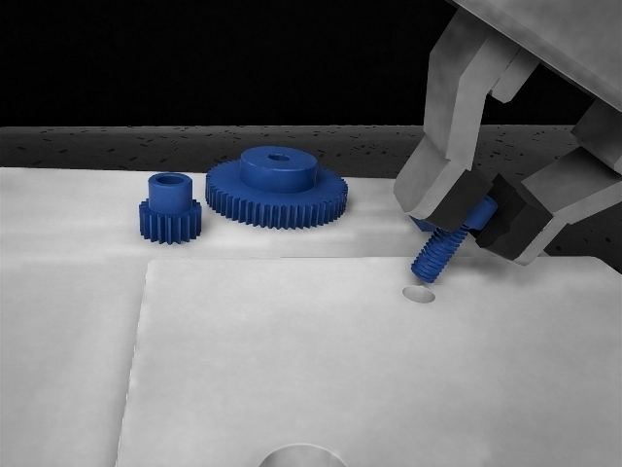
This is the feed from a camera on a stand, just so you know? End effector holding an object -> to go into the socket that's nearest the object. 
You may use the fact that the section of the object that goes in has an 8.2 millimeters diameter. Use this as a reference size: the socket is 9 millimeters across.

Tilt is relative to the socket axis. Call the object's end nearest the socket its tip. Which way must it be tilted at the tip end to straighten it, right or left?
right

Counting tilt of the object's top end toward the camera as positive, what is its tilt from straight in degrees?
-7°

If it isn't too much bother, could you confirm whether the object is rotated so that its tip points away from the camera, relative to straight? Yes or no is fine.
No

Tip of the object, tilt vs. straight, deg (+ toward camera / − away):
7°

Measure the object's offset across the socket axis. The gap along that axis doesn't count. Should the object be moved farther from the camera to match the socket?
No

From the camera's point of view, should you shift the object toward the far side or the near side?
The near side
